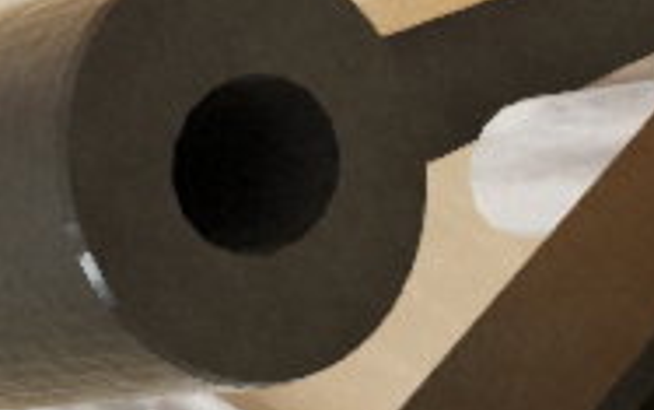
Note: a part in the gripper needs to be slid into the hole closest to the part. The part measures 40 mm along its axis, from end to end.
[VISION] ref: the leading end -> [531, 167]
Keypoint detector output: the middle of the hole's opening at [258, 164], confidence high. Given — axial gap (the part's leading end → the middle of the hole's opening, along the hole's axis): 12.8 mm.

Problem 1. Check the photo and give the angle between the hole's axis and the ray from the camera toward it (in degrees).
37 degrees

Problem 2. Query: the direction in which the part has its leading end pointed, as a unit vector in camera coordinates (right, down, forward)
[-0.66, 0.03, 0.75]

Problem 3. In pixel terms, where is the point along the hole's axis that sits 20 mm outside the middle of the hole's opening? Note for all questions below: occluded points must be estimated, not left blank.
[602, 96]

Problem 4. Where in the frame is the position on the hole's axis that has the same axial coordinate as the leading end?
[466, 123]

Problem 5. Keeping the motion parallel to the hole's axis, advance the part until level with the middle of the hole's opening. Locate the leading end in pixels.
[321, 204]

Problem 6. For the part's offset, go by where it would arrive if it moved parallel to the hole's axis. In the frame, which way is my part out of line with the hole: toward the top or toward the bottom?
bottom

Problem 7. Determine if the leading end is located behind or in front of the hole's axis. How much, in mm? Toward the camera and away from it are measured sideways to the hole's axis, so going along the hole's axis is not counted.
Behind, 2.8 mm
